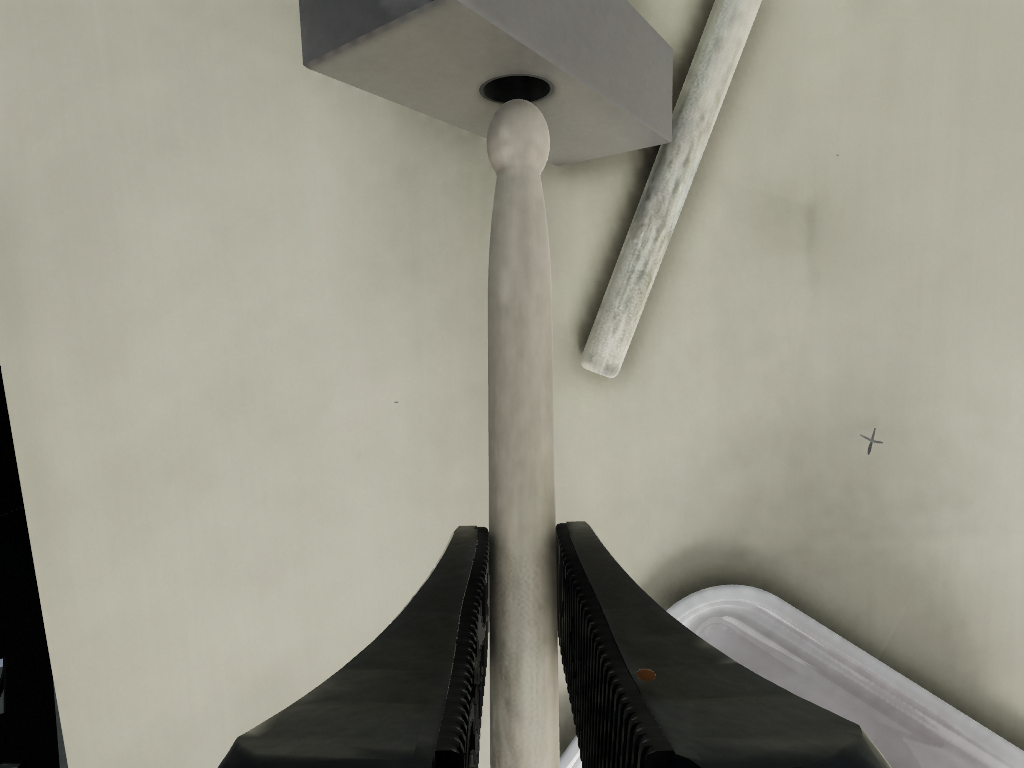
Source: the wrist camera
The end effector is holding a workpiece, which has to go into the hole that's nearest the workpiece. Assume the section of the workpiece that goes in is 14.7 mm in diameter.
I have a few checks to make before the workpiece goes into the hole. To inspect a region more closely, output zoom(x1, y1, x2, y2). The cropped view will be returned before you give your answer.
zoom(370, 20, 630, 280)
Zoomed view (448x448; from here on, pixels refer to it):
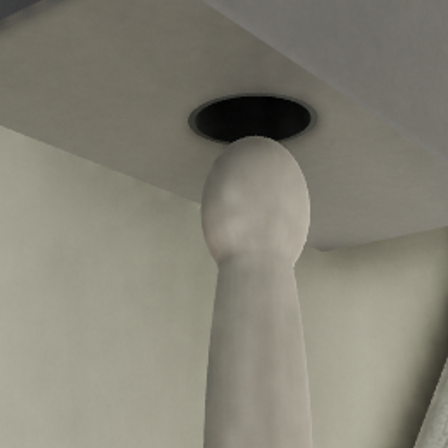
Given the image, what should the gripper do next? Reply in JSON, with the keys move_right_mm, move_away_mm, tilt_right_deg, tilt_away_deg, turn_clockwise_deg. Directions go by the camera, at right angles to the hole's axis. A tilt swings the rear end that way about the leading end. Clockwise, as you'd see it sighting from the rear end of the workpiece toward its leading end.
{"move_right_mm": -0.2, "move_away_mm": -0.4, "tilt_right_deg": 1, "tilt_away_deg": 12, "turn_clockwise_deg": 0}
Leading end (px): [254, 143]
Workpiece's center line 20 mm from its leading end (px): [256, 285]
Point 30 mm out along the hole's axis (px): [257, 350]
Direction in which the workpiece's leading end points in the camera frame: [-0.01, -1.00, 0.09]
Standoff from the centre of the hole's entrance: 2.7 mm
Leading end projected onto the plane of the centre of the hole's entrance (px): [254, 122]
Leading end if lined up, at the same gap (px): [253, 142]
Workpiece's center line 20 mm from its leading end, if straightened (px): [257, 296]
